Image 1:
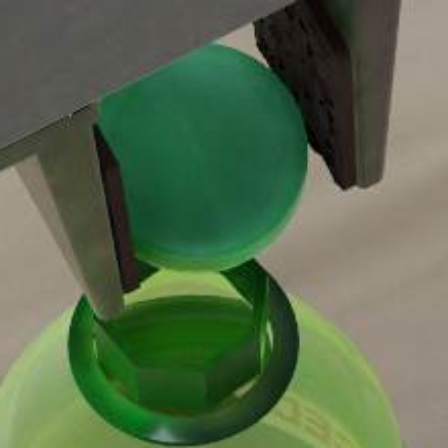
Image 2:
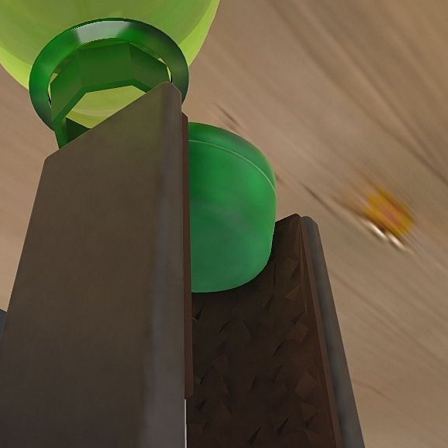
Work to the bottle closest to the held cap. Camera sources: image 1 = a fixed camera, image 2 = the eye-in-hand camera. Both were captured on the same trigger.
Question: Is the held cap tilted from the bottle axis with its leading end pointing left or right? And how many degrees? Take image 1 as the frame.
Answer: Left, 2°
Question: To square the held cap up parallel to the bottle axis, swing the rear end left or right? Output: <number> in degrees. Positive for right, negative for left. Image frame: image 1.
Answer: -2
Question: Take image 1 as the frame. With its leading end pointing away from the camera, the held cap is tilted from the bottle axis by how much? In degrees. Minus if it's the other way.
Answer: 19
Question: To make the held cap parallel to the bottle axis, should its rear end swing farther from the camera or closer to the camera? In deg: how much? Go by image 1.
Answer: Farther, 19°
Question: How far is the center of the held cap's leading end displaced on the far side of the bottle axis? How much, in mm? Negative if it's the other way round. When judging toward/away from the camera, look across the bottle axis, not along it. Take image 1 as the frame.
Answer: 12
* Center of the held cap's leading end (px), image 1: [194, 168]
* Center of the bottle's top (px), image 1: [181, 295]
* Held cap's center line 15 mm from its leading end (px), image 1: [198, 147]
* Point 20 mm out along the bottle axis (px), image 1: [177, 224]
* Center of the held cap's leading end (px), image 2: [192, 177]
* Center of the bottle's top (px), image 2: [117, 130]
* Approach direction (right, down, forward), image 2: [-0.14, -0.68, 0.72]
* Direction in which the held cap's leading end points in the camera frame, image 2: [0.17, -0.76, 0.63]
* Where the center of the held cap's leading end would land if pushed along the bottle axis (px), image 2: [179, 123]
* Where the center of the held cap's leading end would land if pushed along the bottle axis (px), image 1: [197, 221]
